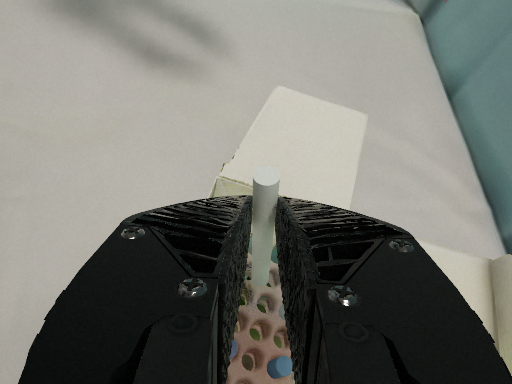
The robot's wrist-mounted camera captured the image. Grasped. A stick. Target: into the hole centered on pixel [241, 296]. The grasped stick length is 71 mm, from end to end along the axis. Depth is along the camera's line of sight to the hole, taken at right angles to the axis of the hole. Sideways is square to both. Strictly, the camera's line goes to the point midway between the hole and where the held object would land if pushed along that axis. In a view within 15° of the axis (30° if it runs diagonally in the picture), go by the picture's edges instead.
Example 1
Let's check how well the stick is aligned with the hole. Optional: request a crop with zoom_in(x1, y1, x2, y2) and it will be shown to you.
zoom_in(200, 210, 300, 310)
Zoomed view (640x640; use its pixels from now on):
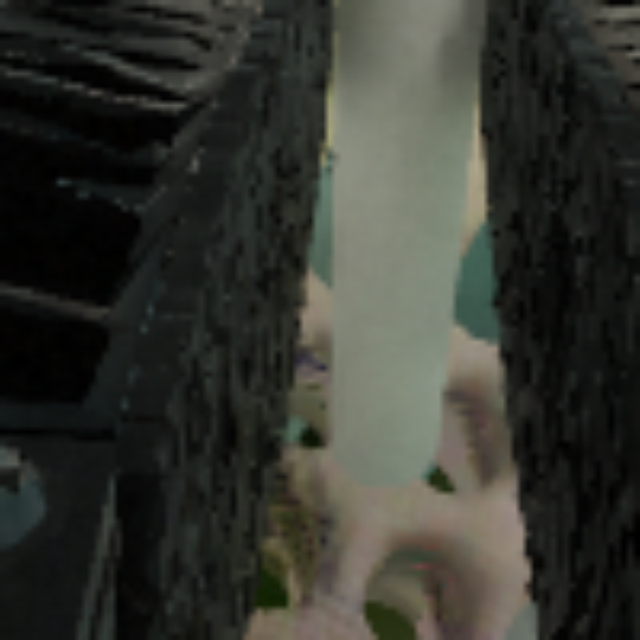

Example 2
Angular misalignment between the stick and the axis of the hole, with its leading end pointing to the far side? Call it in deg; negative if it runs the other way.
-5

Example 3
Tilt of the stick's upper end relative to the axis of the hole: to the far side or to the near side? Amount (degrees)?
5 degrees to the far side

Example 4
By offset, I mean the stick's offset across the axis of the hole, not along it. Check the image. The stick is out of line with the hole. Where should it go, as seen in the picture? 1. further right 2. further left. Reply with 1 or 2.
2

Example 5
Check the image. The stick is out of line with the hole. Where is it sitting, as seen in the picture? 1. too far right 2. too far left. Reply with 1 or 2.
1

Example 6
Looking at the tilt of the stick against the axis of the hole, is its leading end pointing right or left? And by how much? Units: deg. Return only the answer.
12 degrees right

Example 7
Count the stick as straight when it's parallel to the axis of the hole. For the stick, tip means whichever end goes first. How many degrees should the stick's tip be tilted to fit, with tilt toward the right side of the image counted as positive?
-12°

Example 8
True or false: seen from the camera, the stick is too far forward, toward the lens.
False

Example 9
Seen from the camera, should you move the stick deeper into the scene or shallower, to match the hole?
Shallower
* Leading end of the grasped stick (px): (383, 441)
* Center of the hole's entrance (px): (268, 553)
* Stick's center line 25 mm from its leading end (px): (395, 262)
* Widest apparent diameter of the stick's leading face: 109 px
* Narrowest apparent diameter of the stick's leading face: 99 px
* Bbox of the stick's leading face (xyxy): [329, 391, 437, 491]
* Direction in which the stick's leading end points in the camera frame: [-0.02, 0.65, 0.76]
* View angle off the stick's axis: 27 degrees
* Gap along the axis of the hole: 22.0 mm
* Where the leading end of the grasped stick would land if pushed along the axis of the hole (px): (336, 519)
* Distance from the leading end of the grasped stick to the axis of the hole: 6.2 mm
